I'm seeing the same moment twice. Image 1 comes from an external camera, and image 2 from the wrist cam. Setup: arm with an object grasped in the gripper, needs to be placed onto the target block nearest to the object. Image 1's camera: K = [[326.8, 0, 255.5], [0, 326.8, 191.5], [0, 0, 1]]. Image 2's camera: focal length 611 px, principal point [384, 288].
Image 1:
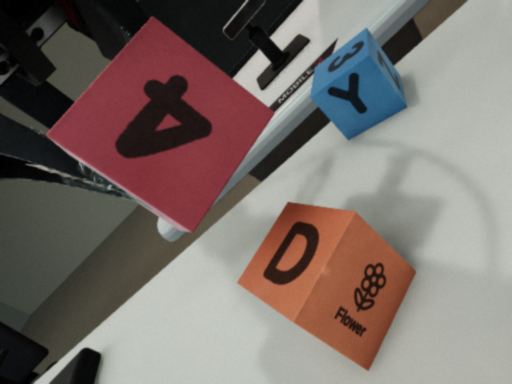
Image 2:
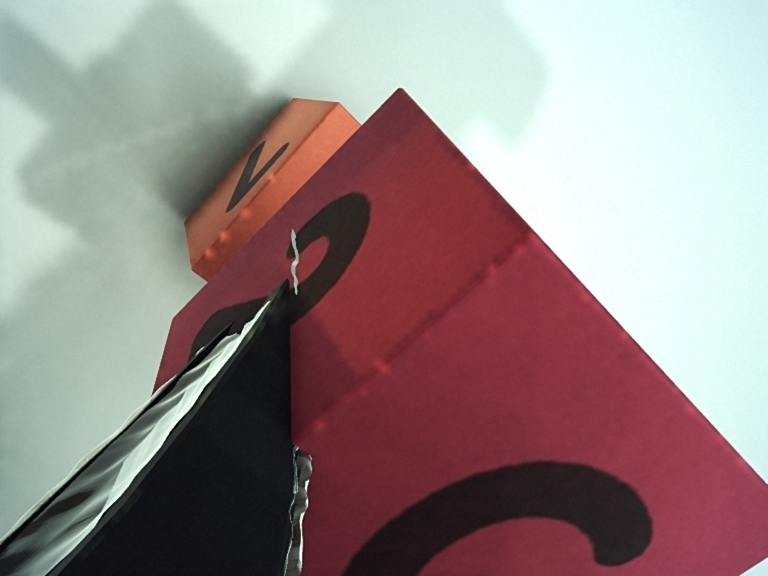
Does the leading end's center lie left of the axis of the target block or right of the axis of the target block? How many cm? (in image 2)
Left, 0.4 cm

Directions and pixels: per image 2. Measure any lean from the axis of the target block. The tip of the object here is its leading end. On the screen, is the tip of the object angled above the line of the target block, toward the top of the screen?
Yes

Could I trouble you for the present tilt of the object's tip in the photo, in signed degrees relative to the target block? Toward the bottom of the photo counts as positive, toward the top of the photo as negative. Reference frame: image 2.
-11°

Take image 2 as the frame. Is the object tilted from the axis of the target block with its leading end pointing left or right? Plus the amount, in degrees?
Right, 10 degrees

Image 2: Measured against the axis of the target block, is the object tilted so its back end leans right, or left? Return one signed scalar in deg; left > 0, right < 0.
+10

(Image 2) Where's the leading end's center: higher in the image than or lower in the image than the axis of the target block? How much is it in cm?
Higher, 0.4 cm
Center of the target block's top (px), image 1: [289, 250]
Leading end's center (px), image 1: [222, 179]
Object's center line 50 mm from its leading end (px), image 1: [112, 101]
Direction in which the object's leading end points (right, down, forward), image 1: [0.80, 0.58, 0.18]
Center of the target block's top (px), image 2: [345, 255]
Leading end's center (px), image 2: [392, 305]
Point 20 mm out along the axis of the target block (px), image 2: [370, 280]
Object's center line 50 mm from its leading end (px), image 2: [481, 571]
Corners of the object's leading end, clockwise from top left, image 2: [399, 84], [592, 294], [387, 462], [171, 318]
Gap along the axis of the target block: 4.6 cm
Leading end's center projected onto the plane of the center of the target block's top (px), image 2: [326, 241]
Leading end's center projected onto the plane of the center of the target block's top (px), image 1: [295, 239]
